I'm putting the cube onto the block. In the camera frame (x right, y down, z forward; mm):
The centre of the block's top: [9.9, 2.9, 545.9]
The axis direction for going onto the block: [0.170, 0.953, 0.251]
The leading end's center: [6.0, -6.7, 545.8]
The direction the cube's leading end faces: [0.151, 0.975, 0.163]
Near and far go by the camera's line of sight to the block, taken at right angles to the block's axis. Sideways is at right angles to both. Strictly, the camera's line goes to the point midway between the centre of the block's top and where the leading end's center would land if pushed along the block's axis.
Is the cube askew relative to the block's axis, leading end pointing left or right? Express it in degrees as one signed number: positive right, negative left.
-1
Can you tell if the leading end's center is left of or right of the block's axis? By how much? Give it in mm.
left, 2.2 mm
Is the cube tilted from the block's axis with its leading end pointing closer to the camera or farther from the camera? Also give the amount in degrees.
closer, 5 deg
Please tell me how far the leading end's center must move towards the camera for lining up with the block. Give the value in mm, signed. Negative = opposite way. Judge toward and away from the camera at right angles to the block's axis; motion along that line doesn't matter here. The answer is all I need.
2.5
